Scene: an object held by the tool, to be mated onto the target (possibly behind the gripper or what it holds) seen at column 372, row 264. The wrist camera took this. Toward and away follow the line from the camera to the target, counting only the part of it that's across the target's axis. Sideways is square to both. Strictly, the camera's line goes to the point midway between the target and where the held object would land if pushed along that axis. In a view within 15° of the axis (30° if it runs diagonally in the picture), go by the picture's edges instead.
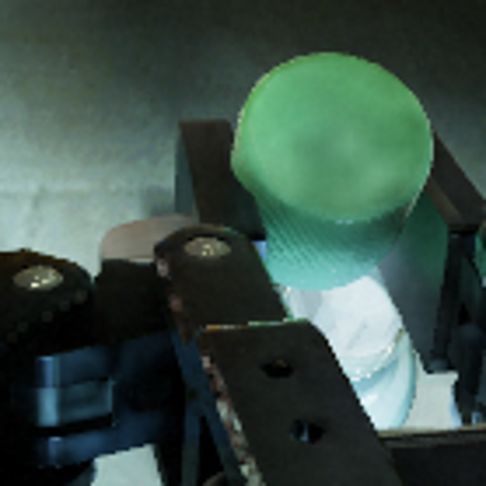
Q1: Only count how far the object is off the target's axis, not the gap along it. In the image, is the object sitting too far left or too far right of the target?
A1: Left
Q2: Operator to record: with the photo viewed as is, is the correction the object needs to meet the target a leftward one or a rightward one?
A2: Rightward
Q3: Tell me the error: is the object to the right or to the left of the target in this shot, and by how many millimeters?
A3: To the left, 12 millimeters
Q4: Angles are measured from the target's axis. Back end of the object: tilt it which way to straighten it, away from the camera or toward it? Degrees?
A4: Toward the camera, 2°
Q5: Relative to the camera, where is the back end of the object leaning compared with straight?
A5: Away from the camera
